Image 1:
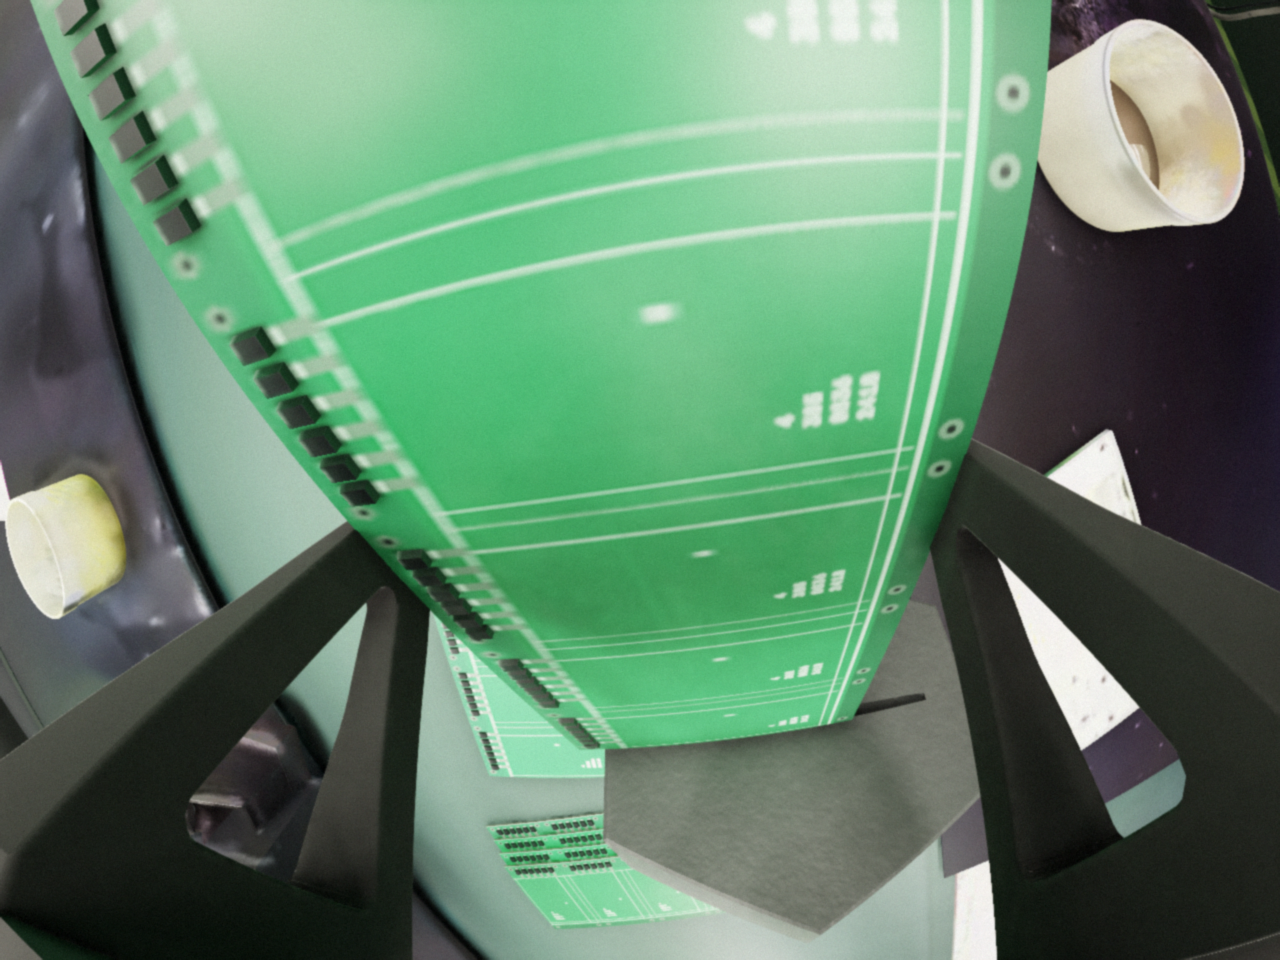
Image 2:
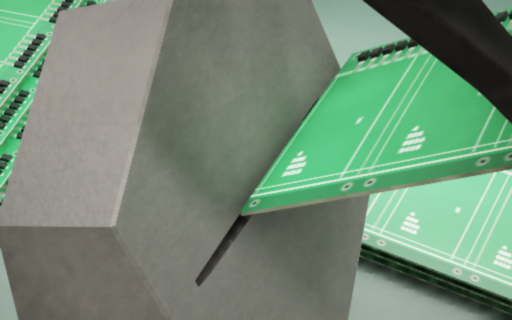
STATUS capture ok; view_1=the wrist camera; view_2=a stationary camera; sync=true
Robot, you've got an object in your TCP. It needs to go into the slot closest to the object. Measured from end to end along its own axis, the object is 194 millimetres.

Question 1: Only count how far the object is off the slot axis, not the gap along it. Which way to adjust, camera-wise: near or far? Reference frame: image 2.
Near.
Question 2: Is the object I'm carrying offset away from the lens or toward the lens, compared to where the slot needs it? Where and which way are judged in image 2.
It's offset away from the lens.
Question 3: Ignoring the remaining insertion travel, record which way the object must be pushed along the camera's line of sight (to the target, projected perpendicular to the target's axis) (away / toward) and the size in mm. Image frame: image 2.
Toward, 16.4 mm
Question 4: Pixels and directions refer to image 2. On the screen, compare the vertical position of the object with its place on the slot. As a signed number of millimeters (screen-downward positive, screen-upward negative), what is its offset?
-16.2 mm
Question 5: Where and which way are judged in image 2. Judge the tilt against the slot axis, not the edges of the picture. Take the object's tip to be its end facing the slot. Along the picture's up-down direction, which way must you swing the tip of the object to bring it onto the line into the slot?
Upward
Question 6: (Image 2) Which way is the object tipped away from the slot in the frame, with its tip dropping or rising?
dropping
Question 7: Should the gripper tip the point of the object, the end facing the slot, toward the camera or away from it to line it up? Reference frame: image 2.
Toward the camera
